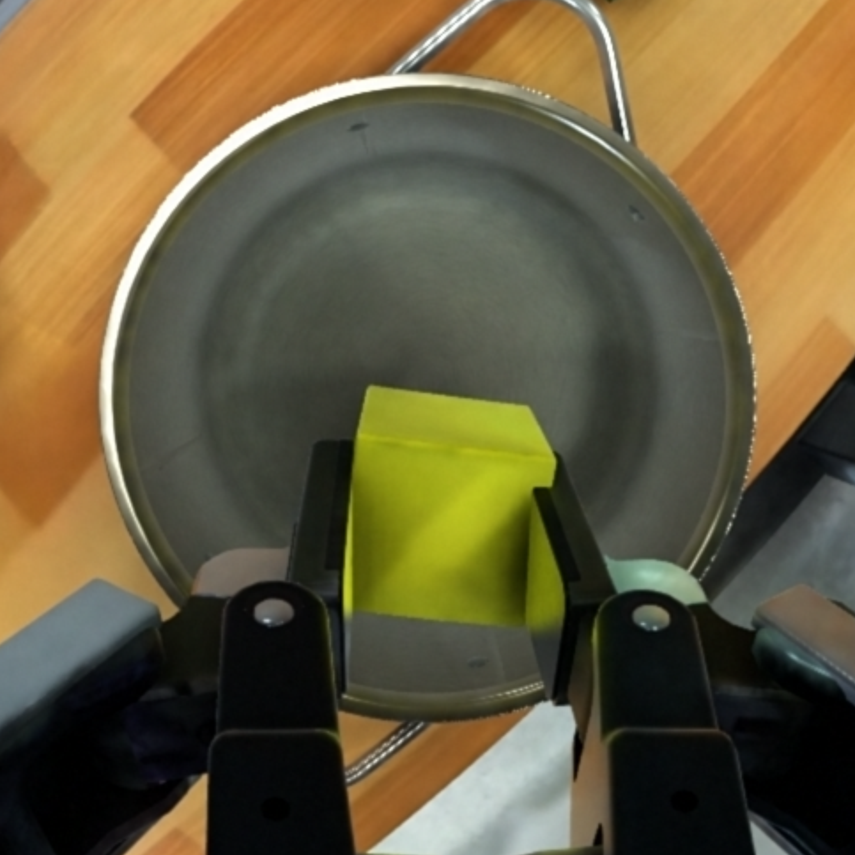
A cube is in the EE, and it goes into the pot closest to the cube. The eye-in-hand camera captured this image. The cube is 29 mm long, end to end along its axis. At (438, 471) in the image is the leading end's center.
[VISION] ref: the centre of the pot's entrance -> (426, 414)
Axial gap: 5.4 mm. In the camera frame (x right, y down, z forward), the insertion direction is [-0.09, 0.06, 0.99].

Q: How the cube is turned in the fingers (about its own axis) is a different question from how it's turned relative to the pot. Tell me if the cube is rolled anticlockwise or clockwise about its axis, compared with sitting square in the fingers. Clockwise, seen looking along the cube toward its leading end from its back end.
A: Clockwise

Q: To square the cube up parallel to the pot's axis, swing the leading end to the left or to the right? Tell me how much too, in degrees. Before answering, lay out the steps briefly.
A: Leading end at (438, 471)
20 mm back along its center line: (442, 514)
If it were straight, that would be at (439, 497)
The difference has a component of 2.5 px to the right
At about 6.4 px/mm, that's 2.5 / 6.4 = 0.4 mm
Its back end leans asin(0.4 / 20) = 1° that way, so its leading end points to the left
So: Right, 1 degree

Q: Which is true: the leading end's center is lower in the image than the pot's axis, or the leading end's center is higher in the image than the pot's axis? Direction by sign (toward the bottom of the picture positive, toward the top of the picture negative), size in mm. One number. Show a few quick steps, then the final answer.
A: Leading end at (438, 471), pot at (426, 414)
Gap along the axis ≈ 5.4 mm
Pushed straight in, it lands at (438, 465)
Its miss has a component of 51.1 px toward the bottom of the picture
Scale that way ≈ 5.27 px/mm
Offset = 51.1 / 5.27 = 9.7 mm
So: 9.7

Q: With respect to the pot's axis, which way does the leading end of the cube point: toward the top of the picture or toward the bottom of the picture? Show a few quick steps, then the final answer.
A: Leading end at (438, 471)
20 mm back along its center line: (442, 514)
If it were straight, that would be at (439, 497)
The difference has a component of 17.4 px toward the bottom of the picture
At about 6.12 px/mm, that's 17.4 / 6.12 = 2.8 mm
Its back end leans asin(2.8 / 20) = 8° that way, so its leading end points toward the top of the picture
So: Up

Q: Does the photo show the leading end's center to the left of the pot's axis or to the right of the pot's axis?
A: Right

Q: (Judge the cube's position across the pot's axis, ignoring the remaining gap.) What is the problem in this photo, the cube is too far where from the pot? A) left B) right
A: B
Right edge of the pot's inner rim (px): (746, 406)
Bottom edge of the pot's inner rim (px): (432, 713)
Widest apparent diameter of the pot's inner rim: 637 px
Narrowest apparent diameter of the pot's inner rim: 625 px
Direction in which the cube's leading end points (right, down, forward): [-0.11, -0.08, 0.99]
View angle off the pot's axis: 8 degrees
